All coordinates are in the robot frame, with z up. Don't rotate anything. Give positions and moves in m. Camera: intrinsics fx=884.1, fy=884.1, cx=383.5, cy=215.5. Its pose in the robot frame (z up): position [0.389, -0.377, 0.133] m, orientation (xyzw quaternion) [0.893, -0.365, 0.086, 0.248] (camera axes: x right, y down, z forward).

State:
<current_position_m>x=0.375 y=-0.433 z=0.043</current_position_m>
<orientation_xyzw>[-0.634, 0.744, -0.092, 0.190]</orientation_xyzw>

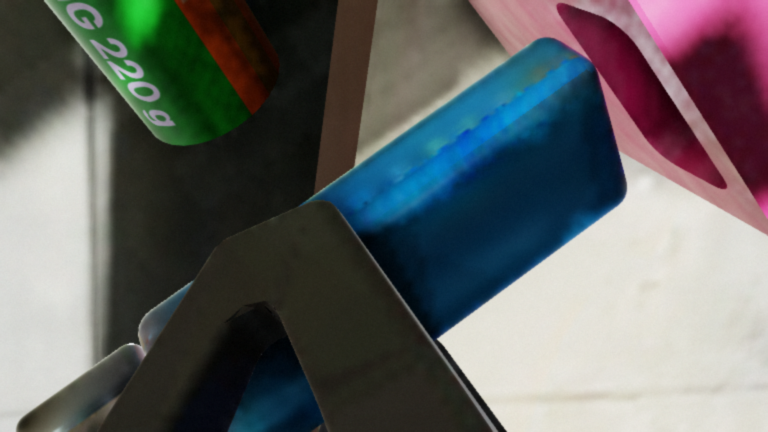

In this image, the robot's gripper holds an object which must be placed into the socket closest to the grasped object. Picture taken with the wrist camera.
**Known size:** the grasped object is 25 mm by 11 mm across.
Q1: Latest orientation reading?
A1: [-0.634, 0.744, -0.092, 0.190]
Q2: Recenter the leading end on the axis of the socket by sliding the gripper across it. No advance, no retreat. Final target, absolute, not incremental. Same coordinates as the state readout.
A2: x=0.375 y=-0.435 z=0.045
